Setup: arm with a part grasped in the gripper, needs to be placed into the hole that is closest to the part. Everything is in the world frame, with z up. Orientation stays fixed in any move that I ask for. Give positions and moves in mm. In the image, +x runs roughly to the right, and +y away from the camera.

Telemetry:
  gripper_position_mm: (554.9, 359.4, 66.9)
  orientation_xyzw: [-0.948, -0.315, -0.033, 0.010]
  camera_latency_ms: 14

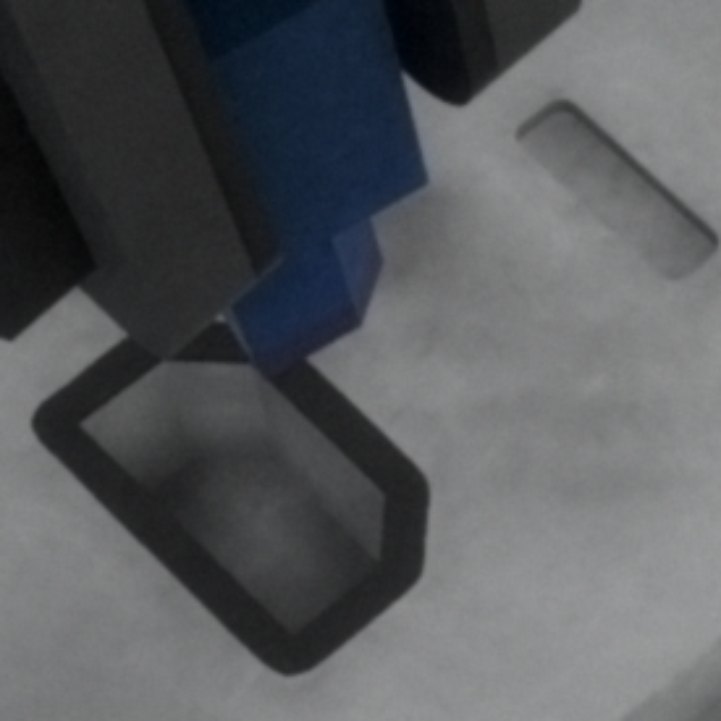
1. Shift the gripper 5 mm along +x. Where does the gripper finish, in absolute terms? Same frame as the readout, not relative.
(559.9, 359.4, 66.9)
